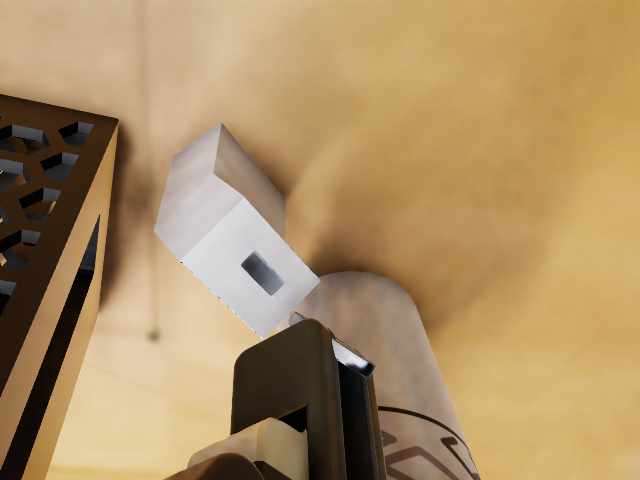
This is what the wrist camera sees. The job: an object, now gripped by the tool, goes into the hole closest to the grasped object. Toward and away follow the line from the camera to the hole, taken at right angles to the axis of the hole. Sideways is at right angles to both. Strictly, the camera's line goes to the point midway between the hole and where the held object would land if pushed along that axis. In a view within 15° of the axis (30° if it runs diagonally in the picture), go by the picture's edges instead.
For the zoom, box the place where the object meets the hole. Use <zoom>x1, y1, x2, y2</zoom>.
<zoom>160, 170, 400, 410</zoom>
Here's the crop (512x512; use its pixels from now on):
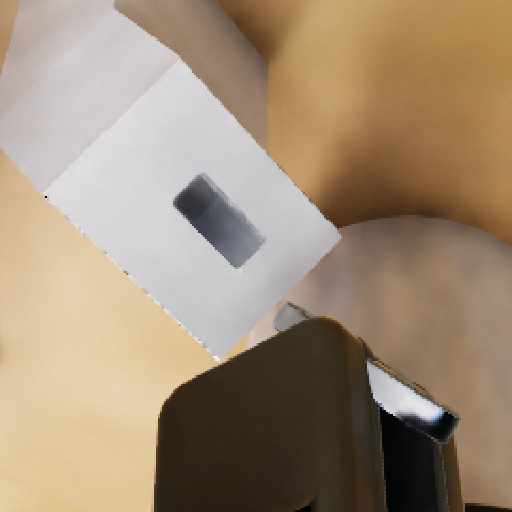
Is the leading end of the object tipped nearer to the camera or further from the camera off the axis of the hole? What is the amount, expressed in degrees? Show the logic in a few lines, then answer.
Leading end at (296, 321)
20 mm back along its center line: (410, 403)
If it were straight, that would be at (392, 412)
The difference has a component of 7.6 px further from the camera
At about 8.16 px/mm, that's 7.6 / 8.16 = 0.9 mm
Its rear end leans asin(0.9 / 20) = 3° that way, so its leading end points nearer to the camera
Answer: nearer, 3°
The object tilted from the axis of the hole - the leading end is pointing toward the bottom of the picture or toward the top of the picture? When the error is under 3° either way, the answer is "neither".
down
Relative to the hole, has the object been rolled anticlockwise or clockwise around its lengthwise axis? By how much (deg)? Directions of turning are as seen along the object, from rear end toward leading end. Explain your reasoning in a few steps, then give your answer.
Across its leading end, its midline runs from (288, 334) to (304, 309)
Matched to the hole, that would run from (286, 332) to (306, 310)
So it's rolled about 11° anticlockwise
Answer: anticlockwise, 11°
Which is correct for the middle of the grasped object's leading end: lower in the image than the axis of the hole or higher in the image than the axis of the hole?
lower
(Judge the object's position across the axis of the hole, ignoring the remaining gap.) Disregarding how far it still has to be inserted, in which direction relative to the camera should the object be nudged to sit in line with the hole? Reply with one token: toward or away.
away
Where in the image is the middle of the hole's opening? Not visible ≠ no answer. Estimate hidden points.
(220, 221)
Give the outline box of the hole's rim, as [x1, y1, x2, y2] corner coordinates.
[169, 170, 268, 270]
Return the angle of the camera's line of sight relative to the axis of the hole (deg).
33°
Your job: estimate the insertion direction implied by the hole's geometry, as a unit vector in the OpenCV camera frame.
[-0.46, -0.33, 0.82]
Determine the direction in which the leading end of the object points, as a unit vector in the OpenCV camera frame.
[-0.55, -0.29, 0.79]
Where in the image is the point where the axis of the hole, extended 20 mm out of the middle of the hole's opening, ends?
(295, 290)
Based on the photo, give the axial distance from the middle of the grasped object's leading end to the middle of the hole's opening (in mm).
26.1 mm
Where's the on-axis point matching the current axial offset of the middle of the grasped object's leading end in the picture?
(321, 313)
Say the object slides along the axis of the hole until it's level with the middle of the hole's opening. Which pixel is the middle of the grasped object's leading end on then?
(198, 227)
